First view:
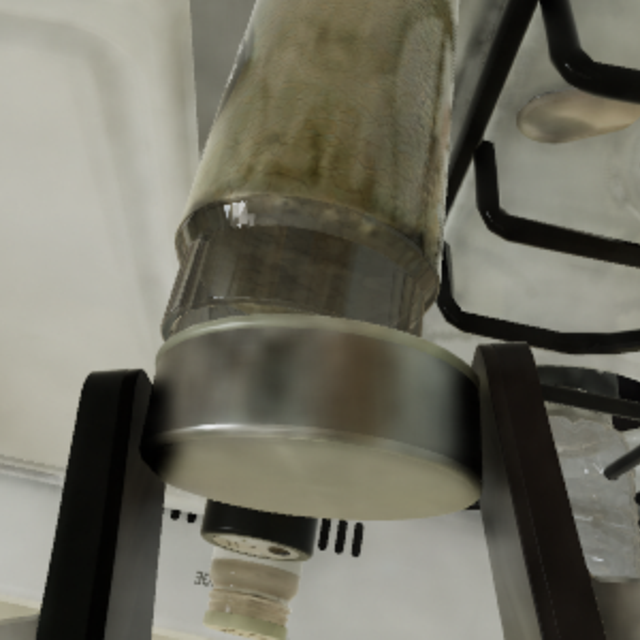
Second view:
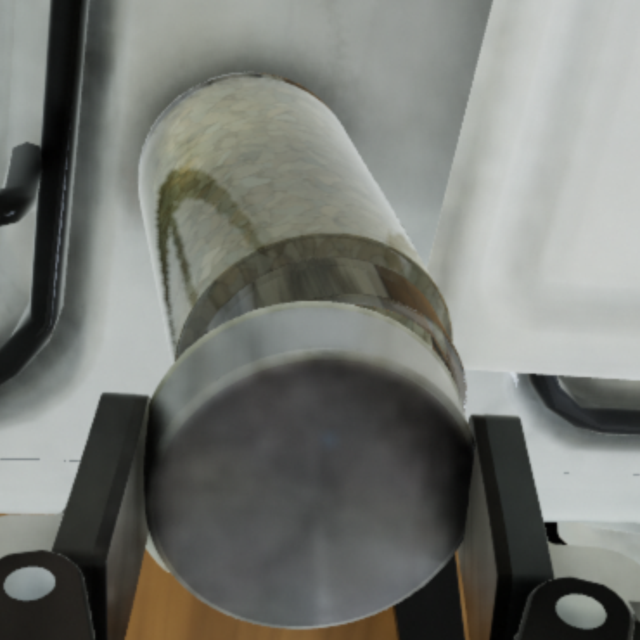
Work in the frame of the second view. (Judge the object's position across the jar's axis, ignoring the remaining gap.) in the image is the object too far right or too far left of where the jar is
too far left
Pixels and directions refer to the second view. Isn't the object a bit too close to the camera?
No
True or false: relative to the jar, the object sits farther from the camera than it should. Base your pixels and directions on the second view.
True
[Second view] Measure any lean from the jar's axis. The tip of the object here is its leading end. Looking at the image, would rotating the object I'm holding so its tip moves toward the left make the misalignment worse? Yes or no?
No
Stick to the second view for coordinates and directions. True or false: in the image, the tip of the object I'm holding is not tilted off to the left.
True
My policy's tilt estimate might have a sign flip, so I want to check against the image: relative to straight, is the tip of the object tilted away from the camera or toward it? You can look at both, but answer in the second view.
The tip is tilted away from the camera.
